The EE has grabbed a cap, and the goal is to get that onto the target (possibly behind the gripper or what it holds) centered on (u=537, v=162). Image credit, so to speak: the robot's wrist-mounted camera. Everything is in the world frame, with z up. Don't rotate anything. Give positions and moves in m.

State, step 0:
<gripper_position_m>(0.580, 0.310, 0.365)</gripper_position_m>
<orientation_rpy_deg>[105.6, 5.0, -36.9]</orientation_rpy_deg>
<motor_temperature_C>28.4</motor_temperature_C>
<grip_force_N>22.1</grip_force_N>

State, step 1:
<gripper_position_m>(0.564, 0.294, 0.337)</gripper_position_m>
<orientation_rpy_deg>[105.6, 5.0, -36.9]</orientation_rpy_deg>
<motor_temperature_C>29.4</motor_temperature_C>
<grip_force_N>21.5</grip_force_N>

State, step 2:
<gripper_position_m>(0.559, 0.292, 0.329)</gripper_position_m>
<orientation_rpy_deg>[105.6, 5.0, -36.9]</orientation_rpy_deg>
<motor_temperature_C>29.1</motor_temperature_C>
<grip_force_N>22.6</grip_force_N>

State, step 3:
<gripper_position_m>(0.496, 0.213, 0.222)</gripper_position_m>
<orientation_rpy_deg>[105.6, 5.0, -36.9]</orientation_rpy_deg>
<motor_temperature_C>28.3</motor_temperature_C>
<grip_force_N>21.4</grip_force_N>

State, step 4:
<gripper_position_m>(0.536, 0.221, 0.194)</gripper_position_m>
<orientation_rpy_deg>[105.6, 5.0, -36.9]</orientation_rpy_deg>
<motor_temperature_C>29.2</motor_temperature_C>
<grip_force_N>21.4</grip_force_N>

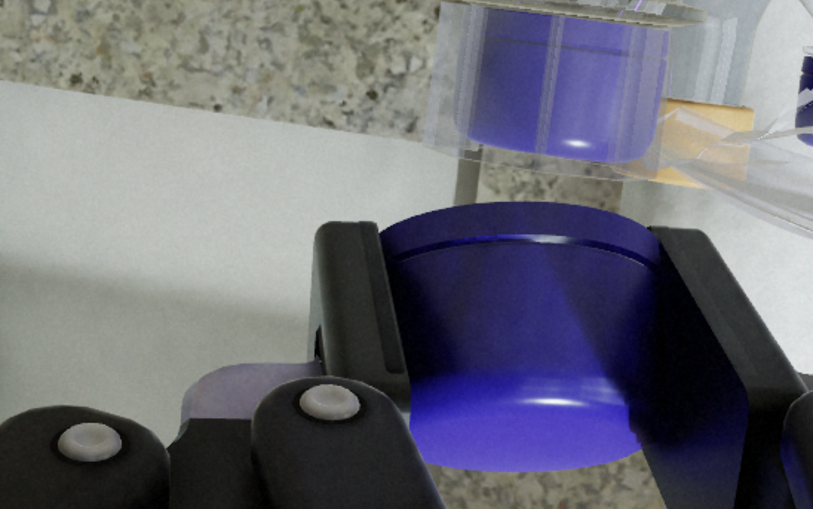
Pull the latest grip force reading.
21.4 N
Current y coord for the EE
0.221
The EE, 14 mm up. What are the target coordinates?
(0.536, 0.221, 0.208)
